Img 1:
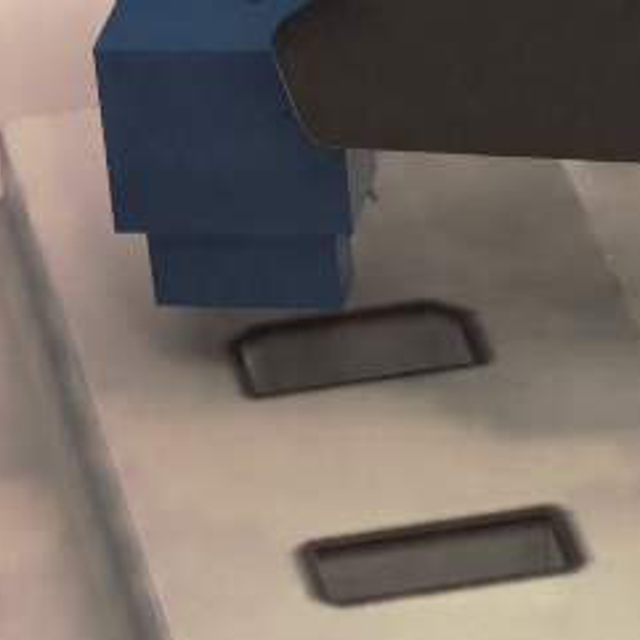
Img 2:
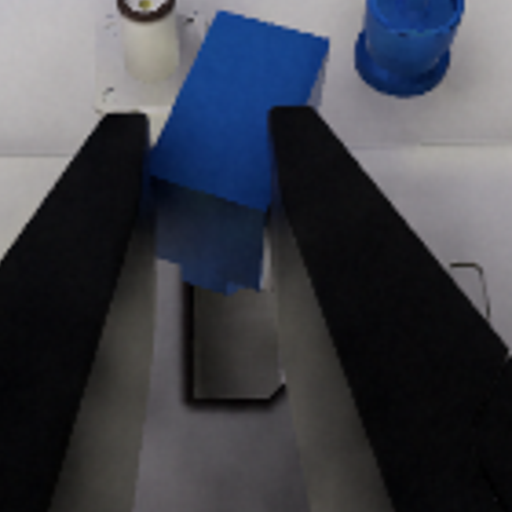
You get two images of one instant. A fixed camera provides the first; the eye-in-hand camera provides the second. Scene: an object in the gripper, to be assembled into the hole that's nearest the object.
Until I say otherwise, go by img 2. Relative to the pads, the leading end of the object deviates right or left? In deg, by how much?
0 degrees
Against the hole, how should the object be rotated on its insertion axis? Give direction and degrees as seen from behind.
Anticlockwise 21°
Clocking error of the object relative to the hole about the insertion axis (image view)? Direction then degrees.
CW 21 deg
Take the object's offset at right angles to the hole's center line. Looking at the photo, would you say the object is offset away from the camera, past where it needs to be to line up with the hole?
Yes
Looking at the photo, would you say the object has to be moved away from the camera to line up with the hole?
No
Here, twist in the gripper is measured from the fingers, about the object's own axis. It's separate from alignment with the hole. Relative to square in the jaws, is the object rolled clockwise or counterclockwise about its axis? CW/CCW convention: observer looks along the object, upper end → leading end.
Clockwise
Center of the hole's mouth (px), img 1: (355, 346)
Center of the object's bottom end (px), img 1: (257, 286)
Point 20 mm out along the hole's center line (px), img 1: (342, 144)
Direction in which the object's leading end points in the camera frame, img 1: [0.05, 0.86, 0.51]
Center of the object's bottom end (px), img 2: (236, 231)
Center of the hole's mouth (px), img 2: (238, 318)
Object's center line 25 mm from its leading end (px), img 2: (238, 110)
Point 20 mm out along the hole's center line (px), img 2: (238, 248)
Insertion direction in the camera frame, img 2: [0.05, 0.49, 0.87]
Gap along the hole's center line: 7 mm
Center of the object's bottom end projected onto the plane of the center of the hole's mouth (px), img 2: (236, 256)
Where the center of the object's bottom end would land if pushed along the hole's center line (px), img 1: (263, 358)
